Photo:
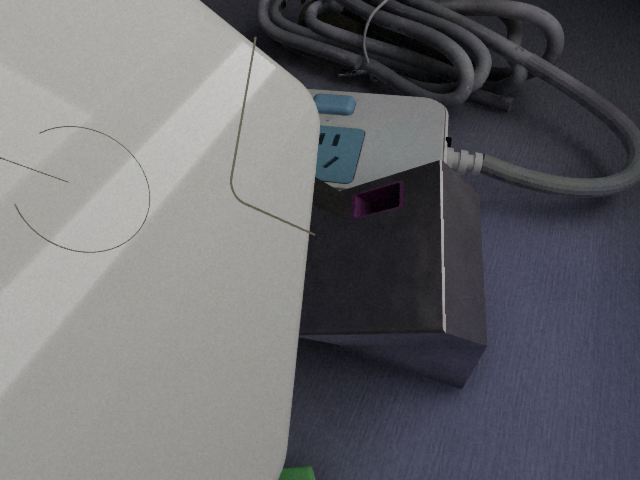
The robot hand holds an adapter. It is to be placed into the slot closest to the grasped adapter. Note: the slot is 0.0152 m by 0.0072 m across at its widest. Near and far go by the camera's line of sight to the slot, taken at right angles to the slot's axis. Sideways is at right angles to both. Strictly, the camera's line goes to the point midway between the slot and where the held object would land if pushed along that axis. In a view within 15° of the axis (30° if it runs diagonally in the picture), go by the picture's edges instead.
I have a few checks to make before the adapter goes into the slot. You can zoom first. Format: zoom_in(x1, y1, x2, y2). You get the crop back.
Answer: zoom_in(50, 30, 430, 410)
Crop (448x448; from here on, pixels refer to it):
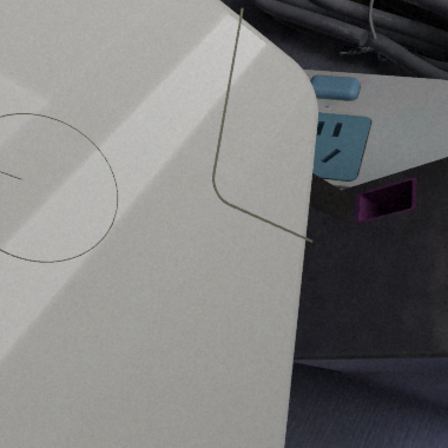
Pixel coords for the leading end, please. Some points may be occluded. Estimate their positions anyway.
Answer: (324, 217)
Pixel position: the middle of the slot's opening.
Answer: (384, 201)
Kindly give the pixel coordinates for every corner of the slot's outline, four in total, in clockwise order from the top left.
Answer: (359, 195), (412, 179), (411, 208), (358, 221)
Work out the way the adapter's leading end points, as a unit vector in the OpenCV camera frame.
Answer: [0.66, 0.29, 0.70]
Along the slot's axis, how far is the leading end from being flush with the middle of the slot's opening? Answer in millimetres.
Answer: 20.1 mm
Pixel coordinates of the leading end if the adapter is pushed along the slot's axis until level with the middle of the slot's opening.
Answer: (381, 246)
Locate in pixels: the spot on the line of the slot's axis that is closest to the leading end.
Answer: (330, 166)
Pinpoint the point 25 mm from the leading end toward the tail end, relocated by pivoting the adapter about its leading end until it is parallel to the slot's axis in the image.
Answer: (226, 166)
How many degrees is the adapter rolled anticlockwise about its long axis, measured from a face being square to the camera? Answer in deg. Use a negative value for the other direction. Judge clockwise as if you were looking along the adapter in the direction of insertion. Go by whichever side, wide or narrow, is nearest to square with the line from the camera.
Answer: 30
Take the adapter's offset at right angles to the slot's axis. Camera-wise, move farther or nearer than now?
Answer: Farther
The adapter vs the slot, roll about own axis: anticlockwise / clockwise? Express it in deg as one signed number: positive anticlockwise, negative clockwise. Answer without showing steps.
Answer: -1
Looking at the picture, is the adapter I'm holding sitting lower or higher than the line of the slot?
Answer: lower
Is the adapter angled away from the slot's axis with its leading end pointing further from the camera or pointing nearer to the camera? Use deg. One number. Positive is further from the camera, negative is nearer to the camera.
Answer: 1
